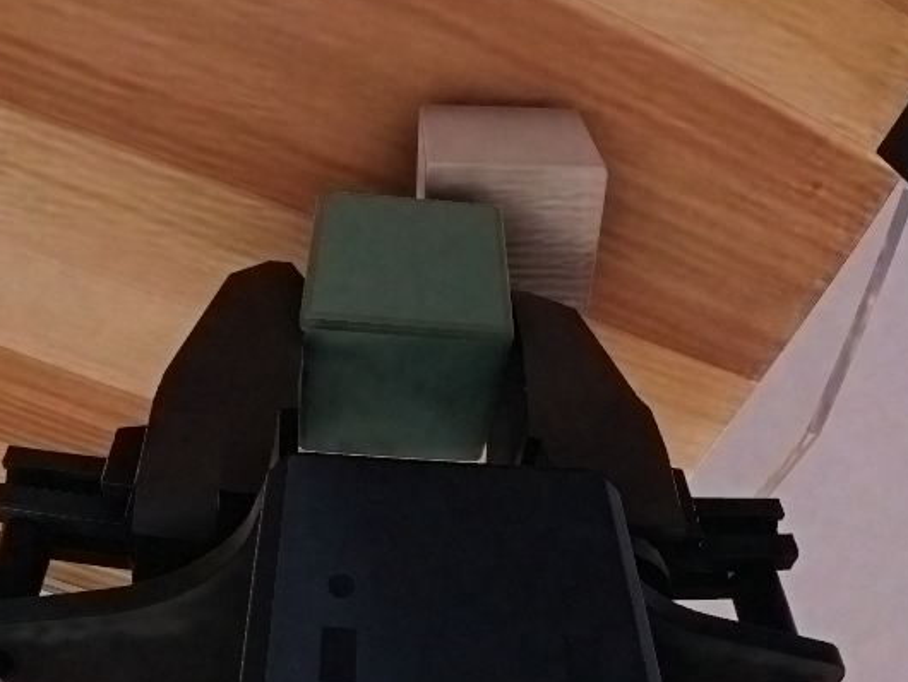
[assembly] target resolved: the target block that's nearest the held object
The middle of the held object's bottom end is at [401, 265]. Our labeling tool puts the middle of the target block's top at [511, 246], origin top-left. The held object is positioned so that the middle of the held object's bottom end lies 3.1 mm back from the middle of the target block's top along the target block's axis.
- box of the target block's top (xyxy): [418, 165, 610, 319]
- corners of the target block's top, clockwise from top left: [424, 165], [610, 170], [588, 319], [418, 318]
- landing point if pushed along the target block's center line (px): [401, 256]
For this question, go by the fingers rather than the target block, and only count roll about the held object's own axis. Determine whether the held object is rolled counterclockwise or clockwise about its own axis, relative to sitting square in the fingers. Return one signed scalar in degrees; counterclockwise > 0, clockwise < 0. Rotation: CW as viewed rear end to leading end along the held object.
1
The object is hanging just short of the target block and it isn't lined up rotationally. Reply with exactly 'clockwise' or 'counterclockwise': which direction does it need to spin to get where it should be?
counterclockwise
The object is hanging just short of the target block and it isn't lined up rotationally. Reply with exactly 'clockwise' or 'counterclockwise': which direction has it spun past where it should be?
clockwise
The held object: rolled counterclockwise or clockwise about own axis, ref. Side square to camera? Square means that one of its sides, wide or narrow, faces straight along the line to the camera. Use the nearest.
clockwise
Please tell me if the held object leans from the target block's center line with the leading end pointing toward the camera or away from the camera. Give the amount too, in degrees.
toward, 11 degrees
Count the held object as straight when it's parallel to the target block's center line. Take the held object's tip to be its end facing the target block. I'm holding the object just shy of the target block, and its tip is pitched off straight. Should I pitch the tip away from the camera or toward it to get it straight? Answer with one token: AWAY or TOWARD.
AWAY
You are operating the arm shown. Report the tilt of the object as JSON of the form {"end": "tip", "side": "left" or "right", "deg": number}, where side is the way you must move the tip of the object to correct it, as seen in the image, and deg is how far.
{"end": "tip", "side": "left", "deg": 3}
